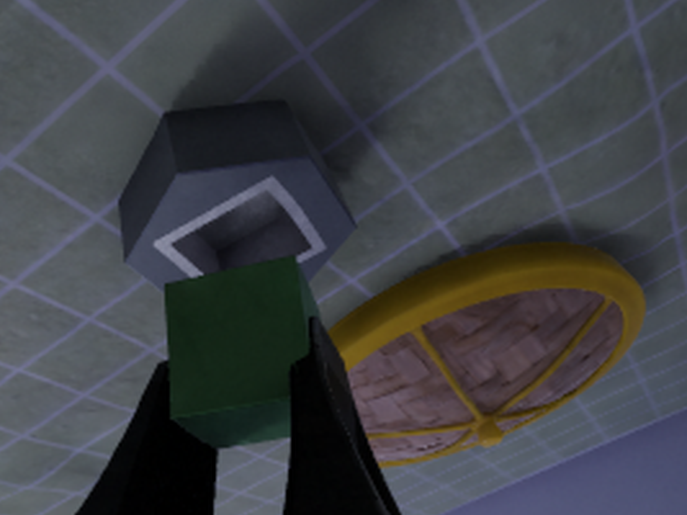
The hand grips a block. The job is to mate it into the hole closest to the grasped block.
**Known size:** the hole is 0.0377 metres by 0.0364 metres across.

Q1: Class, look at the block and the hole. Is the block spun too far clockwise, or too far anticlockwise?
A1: clockwise
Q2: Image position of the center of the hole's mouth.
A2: (245,245)
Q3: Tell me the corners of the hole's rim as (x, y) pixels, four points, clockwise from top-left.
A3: (169,244), (268,187), (314,246), (225,294)
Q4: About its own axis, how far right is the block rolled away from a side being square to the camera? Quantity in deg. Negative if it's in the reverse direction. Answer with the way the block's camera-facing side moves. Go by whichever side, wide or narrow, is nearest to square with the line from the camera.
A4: -14
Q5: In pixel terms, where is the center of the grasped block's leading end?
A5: (247,295)
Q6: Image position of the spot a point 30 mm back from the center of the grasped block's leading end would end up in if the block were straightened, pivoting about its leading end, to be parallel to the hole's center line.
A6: (273,391)
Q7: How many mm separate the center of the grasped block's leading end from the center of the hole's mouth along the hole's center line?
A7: 35.8 mm
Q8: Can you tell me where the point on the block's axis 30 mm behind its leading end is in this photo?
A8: (257,403)
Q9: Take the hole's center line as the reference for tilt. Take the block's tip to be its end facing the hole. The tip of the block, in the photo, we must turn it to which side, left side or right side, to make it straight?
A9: left
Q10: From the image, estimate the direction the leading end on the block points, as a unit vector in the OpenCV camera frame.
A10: [-0.09, -0.84, 0.54]
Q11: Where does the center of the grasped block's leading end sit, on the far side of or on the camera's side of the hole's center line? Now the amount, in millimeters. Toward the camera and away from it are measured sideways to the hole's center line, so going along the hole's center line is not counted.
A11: camera's side, 20.2 mm
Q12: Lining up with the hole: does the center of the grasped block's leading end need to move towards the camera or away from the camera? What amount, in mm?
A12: away, 20.2 mm
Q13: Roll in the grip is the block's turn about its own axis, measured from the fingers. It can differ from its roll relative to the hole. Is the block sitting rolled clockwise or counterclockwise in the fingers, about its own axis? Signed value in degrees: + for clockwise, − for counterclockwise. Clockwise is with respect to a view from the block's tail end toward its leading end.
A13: 9
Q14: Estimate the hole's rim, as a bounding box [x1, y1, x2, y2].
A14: [169, 187, 314, 294]
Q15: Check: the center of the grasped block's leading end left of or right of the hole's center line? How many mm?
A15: left, 3.6 mm
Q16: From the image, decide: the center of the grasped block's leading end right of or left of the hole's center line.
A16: left
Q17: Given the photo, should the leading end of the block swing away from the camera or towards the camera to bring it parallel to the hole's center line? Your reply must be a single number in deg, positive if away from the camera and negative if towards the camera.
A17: 9
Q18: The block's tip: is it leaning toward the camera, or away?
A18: toward
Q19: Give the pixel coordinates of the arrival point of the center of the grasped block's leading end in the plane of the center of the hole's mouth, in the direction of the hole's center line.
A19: (222,207)
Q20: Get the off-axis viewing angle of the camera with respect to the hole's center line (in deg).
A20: 49°
